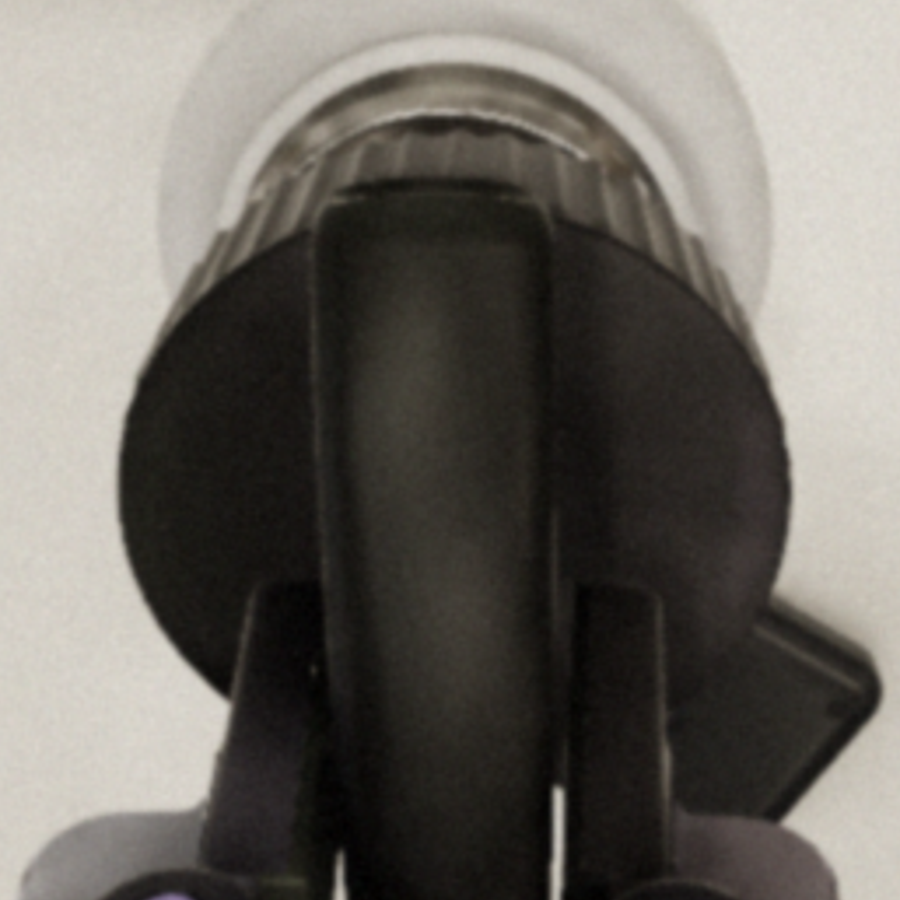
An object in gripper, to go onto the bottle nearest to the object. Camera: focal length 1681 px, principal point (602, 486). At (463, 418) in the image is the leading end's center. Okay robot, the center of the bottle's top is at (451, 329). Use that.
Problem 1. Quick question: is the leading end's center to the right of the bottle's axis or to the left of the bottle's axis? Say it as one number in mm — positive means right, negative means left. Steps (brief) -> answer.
Leading end at (463, 418), bottle at (451, 329)
Gap along the axis ≈ 26.8 mm
Pushed straight on, it lands at (473, 333)
Its miss has a component of 22.1 px right
Scale that way ≈ 7.88 px/mm
Offset = 22.1 / 7.88 = 2.8 mm
Final answer: 2.8

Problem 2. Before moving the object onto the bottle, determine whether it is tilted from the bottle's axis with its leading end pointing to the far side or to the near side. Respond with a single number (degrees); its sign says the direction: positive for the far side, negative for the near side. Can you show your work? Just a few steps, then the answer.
If it were straight, the object would be seen about 24° from end-on
It's seen about 28° from end-on
Its tail end leans 28 - 24 = 4° to the far side, so its leading end points to the near side
Final answer: -4

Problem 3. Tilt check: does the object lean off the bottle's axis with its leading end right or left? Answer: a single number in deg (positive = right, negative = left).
-2
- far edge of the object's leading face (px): (427, 659)
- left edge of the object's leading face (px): (157, 380)
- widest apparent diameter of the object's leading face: 603 px
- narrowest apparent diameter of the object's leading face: 530 px
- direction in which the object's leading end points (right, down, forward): [-0.05, -0.51, 0.86]
